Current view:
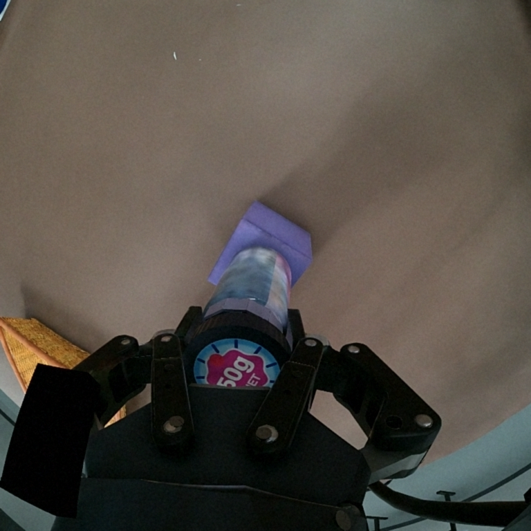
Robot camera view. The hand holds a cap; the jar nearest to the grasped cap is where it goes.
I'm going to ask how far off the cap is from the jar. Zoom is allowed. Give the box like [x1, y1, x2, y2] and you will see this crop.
[160, 290, 330, 460]
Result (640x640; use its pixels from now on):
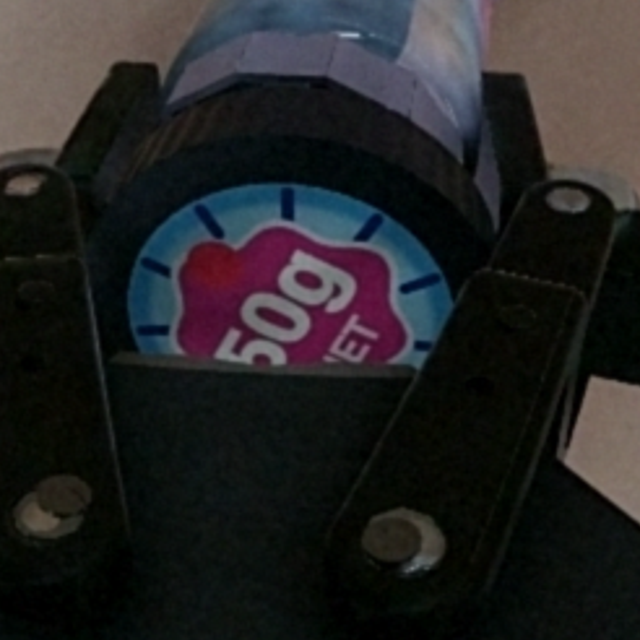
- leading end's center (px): [298, 265]
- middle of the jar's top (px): [297, 203]
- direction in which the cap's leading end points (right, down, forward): [0.01, -0.23, 0.97]
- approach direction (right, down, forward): [0.12, -0.44, 0.89]
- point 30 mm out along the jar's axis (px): [249, 370]
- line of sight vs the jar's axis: 44°
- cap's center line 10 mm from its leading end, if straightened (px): [283, 321]
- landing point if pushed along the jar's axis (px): [314, 208]
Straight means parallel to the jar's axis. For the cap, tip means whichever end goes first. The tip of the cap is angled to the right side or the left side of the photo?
It is angled to the left side.
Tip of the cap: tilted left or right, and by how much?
Left by 3°
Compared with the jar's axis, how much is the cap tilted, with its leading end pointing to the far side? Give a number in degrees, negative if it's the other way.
+14
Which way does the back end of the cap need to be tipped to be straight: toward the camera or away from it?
The back end needs to be tipped away from the camera.
